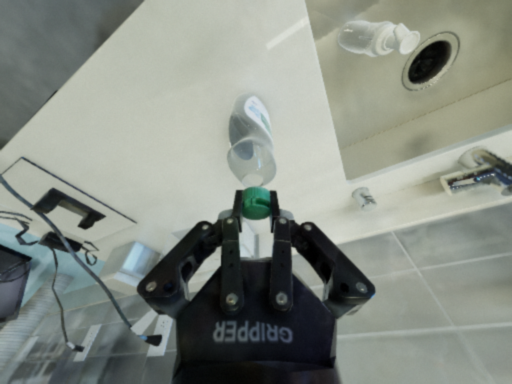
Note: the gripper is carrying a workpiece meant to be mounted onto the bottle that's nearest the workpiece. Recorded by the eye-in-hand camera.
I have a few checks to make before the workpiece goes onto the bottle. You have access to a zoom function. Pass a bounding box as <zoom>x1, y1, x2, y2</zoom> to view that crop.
<zoom>200, 140, 300, 240</zoom>
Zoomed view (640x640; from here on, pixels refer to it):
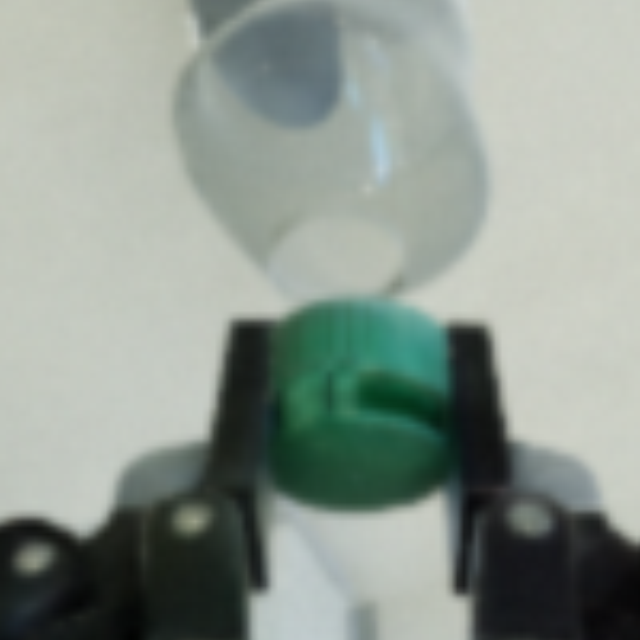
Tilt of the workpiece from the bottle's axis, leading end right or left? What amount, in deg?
Right, 1 degree
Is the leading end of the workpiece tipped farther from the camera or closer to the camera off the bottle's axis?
Closer
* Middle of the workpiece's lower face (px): (357,353)
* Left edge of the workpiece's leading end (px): (261,353)
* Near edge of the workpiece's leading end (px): (357,295)
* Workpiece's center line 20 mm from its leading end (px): (357,467)
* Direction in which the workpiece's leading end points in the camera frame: [0.00, -0.82, 0.57]
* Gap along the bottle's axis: 26.3 mm
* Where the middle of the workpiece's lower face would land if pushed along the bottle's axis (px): (355,244)
